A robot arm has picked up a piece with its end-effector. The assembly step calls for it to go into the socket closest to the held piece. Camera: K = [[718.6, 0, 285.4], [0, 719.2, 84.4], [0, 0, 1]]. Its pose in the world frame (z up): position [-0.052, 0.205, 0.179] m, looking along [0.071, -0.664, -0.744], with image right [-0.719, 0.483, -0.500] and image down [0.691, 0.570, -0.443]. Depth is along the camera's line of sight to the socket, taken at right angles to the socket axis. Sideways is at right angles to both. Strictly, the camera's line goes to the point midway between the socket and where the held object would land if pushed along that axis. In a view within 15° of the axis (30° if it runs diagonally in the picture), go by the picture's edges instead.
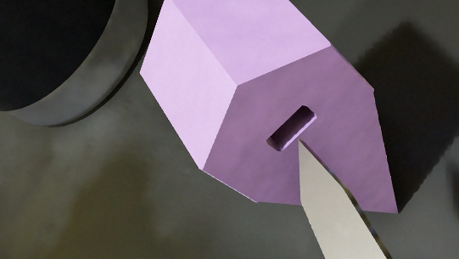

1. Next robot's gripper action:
Swing the piece's rear end 13° to the right, pivoting on its leading end. Roll it 3° clockwise, as seen from its rear end. Shift the piece 2.5 mm further from the camera. Then guide it straight in.
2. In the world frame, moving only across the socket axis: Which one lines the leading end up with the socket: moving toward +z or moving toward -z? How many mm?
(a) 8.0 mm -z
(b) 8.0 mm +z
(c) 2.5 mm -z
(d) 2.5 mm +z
c
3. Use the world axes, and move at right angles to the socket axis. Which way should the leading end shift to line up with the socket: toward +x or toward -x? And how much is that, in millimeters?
+x, 0.4 mm
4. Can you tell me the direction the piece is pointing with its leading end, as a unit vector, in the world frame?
[-0.23, -0.97, 0.00]
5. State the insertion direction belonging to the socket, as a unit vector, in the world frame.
[0.00, -1.00, 0.00]
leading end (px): [301, 140]
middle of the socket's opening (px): [291, 128]
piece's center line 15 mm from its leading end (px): [326, 198]
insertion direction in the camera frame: [-0.48, -0.57, 0.66]
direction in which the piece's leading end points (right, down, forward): [-0.31, -0.71, 0.63]
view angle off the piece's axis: 56°
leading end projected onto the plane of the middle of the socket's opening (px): [287, 122]
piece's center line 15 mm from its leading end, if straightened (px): [339, 188]
